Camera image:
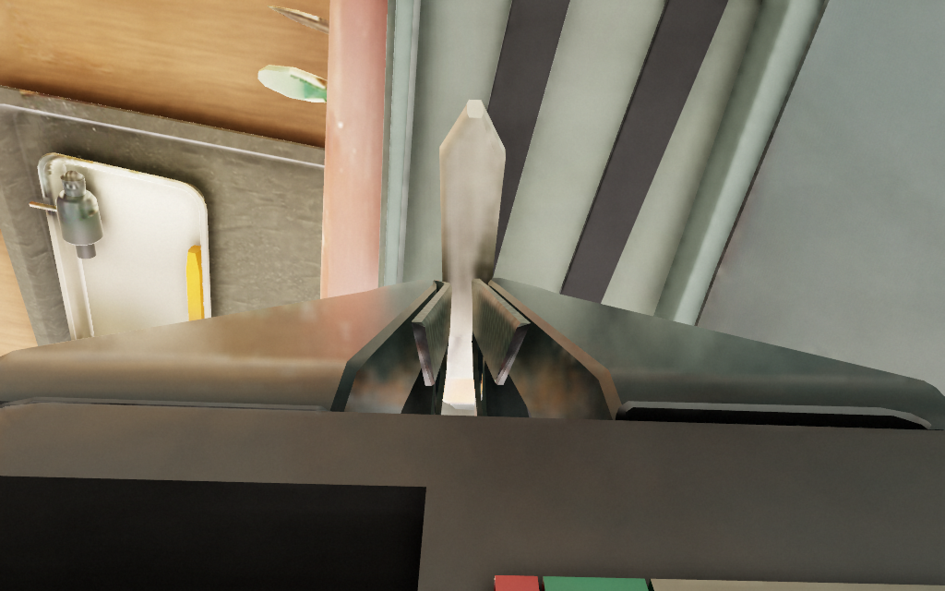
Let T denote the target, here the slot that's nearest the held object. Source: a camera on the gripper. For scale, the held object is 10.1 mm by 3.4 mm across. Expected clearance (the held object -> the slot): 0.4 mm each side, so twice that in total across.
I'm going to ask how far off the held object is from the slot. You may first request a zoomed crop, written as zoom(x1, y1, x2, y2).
zoom(400, 320, 530, 450)
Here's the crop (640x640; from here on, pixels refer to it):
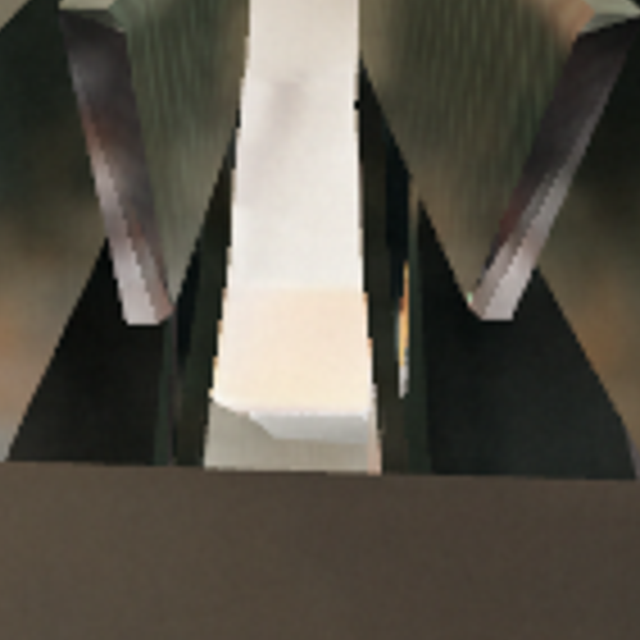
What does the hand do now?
Tilt the held object's rear end 6.2° towards the camera, pivoting on its leading end. Turn it 4.1° clockwise, as seen from its rear end. Shift the held object 3.0 mm right and 0.6 mm away from the camera. Then guide it straight in.
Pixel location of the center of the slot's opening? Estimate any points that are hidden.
(356, 403)
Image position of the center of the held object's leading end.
(299, 380)
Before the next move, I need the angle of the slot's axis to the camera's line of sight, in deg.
17.1°
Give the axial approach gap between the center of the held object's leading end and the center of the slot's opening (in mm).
5.0 mm
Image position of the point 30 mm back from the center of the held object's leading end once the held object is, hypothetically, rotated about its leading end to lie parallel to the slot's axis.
(308, 159)
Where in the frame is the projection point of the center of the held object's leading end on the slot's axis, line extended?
(359, 374)
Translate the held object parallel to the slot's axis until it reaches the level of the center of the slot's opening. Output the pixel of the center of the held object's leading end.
(297, 409)
